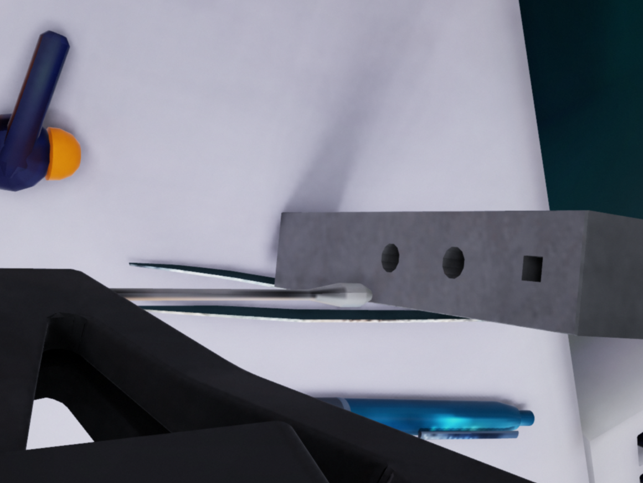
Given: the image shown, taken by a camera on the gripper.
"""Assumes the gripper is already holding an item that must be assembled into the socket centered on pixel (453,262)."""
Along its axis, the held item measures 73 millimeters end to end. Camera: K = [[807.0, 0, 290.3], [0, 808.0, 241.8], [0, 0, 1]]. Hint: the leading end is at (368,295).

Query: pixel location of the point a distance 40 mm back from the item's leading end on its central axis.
(178,294)
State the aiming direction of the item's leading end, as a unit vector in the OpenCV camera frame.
[0.82, 0.04, 0.57]
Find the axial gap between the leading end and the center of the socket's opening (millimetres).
15.1 mm
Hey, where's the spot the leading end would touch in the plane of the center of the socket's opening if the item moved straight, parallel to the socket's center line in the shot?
(430,299)
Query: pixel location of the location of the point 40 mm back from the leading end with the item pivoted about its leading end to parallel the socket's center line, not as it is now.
(172,280)
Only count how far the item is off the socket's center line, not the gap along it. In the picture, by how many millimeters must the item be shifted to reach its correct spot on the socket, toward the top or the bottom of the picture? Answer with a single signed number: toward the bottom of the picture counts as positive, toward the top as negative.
-7.6 mm
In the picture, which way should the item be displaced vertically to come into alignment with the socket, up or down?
Up
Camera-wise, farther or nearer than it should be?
Farther
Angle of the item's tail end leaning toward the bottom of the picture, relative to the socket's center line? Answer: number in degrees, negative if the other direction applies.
3
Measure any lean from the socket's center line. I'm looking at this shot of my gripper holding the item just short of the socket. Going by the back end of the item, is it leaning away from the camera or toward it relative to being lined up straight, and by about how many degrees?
Toward the camera, 4°
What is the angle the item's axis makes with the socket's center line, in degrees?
5°
